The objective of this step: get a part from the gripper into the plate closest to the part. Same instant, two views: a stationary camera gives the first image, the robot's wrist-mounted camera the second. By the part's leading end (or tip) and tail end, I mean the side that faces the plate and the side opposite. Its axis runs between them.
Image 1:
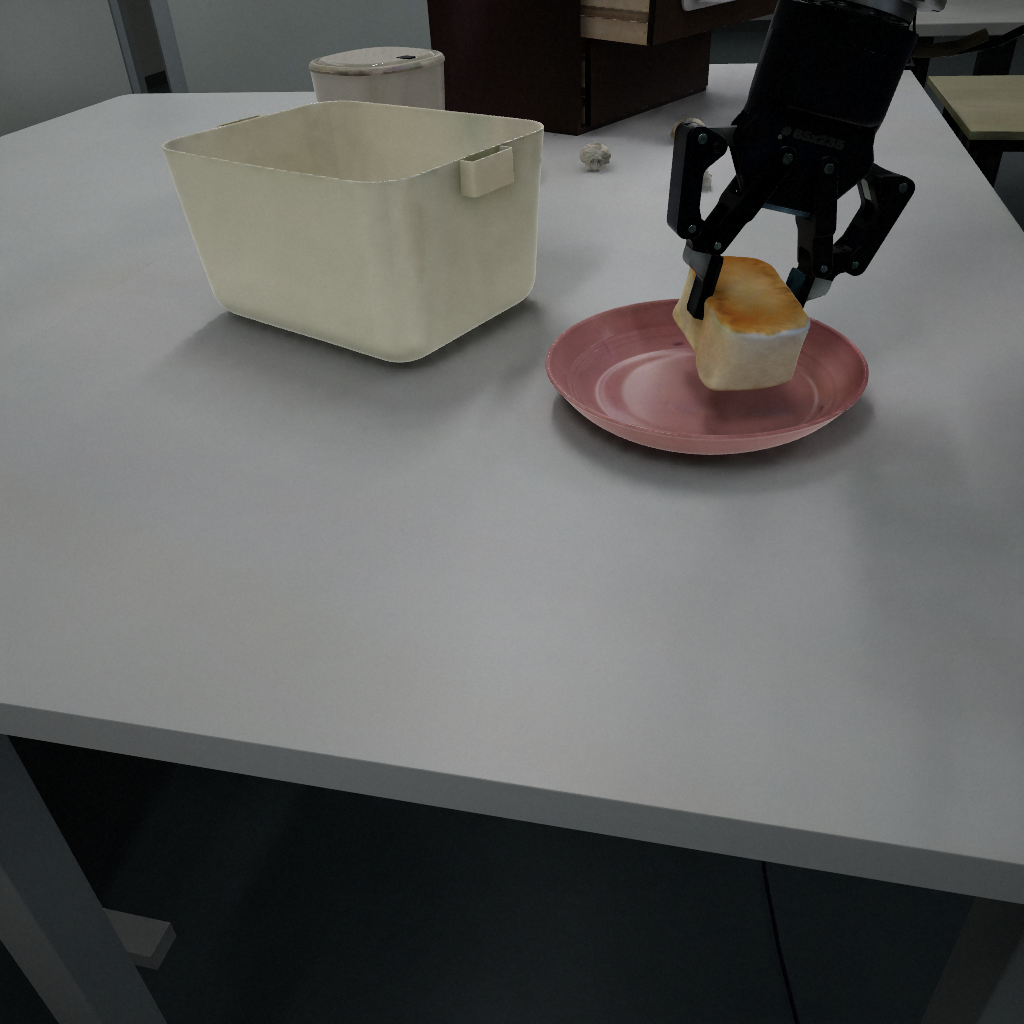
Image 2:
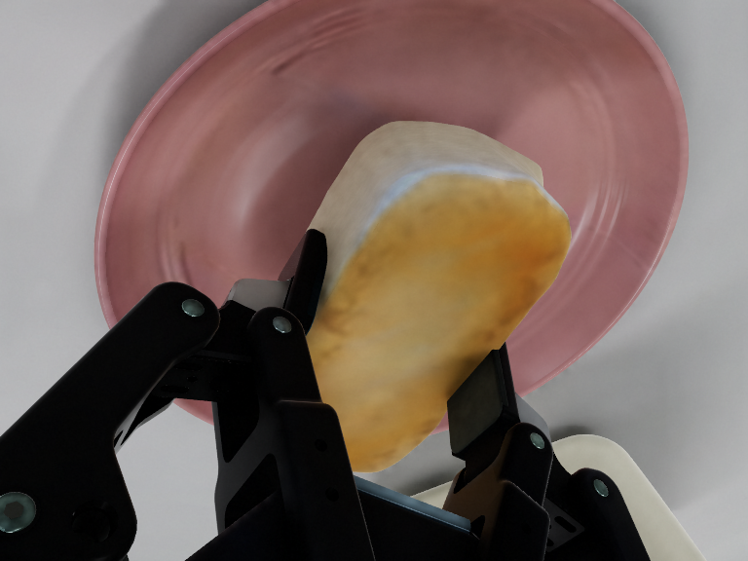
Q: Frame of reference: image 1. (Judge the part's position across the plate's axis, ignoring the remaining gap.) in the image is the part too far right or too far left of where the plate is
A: too far right
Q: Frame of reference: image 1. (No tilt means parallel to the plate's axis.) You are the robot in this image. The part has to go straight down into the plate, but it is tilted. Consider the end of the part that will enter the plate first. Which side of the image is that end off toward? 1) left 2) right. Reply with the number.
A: 1
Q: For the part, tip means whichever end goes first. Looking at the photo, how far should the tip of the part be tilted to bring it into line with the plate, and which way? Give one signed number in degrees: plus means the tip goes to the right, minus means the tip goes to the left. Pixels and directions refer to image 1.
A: 5°
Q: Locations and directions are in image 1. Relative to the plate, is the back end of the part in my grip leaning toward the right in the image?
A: Yes
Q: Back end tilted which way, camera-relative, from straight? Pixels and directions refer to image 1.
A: Toward the camera.
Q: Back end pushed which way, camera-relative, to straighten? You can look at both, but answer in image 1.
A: Away from the camera.
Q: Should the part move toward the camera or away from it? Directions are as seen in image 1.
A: toward
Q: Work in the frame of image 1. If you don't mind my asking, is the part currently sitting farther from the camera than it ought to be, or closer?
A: farther
